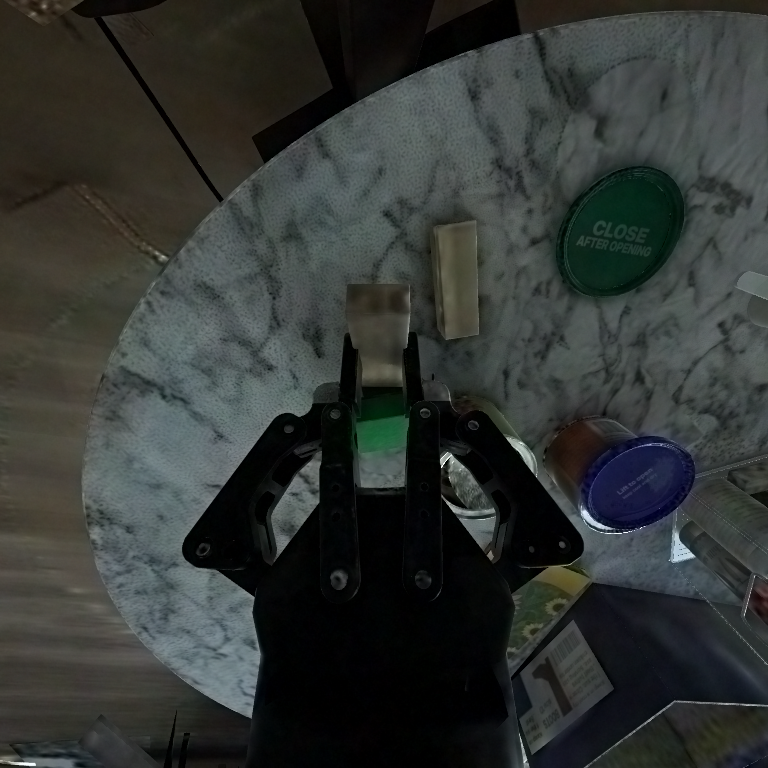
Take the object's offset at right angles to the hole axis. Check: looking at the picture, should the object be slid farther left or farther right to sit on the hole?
Farther left
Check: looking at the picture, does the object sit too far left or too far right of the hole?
Too far right
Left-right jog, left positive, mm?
2.4 mm
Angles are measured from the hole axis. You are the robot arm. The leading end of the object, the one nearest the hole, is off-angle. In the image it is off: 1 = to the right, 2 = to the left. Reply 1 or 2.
2
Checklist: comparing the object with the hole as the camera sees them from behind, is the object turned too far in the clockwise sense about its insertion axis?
Yes
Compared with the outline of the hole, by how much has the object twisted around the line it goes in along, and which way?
Clockwise, 8°.
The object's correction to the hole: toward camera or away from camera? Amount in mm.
Toward camera, 2.6 mm.
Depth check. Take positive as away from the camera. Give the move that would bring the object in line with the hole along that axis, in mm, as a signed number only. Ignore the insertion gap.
-2.6
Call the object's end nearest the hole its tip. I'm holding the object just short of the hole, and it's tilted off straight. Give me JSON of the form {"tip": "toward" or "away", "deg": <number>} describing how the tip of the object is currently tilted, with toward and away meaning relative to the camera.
{"tip": "away", "deg": 9}
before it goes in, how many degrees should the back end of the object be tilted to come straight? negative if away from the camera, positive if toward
-9°
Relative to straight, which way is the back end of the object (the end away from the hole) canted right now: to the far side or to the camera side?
Camera side
